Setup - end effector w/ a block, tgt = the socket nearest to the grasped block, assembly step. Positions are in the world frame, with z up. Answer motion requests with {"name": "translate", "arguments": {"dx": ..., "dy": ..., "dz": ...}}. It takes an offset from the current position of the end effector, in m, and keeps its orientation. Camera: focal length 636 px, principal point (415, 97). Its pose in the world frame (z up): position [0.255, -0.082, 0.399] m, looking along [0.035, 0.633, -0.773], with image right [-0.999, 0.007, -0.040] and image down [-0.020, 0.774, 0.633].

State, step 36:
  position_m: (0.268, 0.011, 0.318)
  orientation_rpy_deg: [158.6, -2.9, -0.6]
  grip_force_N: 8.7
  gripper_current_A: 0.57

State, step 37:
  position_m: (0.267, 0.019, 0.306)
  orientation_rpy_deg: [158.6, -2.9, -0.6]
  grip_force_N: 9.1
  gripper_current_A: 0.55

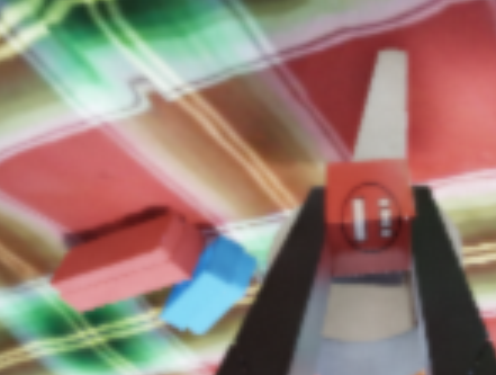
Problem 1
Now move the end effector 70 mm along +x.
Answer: {"name": "translate", "arguments": {"dx": 0.070, "dy": 0.000, "dz": 0.000}}
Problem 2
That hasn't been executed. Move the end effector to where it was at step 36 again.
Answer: {"name": "translate", "arguments": {"dx": 0.001, "dy": -0.008, "dz": 0.012}}
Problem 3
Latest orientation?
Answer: [158.6, -2.9, -0.6]
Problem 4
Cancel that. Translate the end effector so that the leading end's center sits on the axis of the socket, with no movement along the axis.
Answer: {"name": "translate", "arguments": {"dx": 0.002, "dy": 0.000, "dz": -0.002}}
